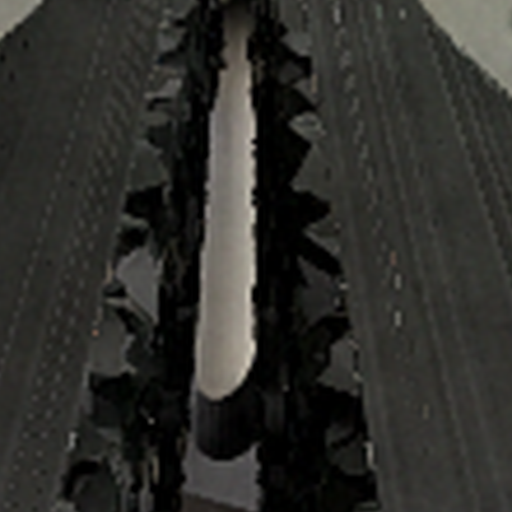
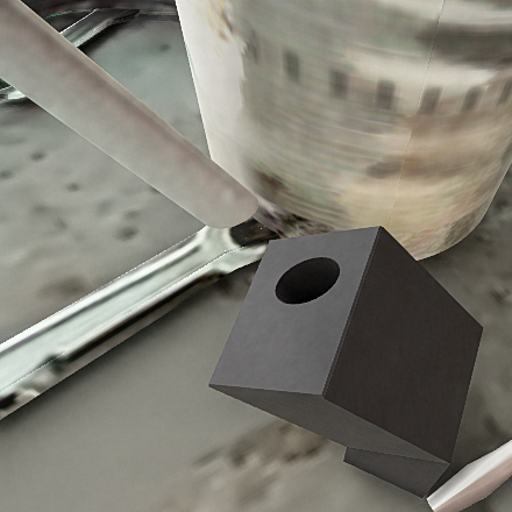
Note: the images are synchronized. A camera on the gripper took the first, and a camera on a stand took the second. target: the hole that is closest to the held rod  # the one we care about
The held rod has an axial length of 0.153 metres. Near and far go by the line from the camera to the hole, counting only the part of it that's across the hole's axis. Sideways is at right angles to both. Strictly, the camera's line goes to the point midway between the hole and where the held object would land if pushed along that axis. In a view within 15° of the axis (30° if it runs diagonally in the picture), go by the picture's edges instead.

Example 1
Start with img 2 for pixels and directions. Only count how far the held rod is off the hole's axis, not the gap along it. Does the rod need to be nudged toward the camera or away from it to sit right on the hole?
Away from it
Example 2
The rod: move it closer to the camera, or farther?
Farther
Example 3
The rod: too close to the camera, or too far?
Too close
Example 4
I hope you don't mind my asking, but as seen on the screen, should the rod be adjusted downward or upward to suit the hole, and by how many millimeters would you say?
Downward, 1.8 mm
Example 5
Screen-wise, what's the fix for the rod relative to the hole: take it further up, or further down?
Take it further down on the screen.
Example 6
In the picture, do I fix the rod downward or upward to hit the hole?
Fix it downward in the picture.
